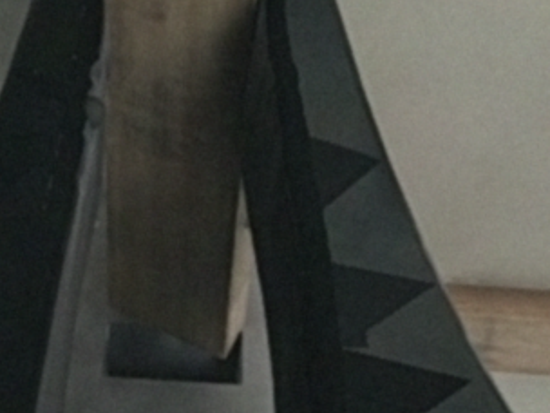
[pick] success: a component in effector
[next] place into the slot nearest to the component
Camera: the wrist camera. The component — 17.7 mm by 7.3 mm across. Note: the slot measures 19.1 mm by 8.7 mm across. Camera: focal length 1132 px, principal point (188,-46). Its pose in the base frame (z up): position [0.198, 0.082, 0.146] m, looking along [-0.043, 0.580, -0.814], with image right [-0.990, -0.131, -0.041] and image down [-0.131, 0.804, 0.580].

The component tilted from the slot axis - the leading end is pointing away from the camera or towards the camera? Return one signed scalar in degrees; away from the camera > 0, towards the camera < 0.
1.4

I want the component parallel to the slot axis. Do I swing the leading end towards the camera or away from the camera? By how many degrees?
1.4 degrees towards

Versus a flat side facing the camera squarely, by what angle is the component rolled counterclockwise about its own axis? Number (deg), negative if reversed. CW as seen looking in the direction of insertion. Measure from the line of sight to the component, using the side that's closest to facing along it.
-23.7

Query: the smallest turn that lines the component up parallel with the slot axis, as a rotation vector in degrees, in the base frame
[1, 0, -1]

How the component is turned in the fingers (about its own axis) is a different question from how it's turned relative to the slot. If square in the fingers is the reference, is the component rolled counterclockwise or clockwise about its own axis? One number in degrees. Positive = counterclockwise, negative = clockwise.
-25.2

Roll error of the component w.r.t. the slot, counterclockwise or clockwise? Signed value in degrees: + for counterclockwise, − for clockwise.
-23.2

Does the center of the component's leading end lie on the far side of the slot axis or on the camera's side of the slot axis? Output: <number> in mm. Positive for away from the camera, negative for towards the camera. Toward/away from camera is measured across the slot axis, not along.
1.6

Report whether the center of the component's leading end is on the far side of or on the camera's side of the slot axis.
far side

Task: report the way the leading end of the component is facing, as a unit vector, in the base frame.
[-0.10, 1.00, -0.02]

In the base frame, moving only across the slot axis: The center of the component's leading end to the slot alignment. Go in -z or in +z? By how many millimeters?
1.6 mm +z
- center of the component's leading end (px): (176,314)
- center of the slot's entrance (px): (173,352)
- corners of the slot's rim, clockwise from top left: (108,322), (242,330), (242,385), (101,376)
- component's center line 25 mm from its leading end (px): (182,190)
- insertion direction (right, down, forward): [-0.05, 0.81, 0.58]
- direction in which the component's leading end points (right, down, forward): [-0.04, 0.80, 0.60]
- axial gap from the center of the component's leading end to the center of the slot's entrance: 6.4 mm
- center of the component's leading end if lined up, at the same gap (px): (175,324)
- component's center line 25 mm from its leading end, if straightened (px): (184,187)
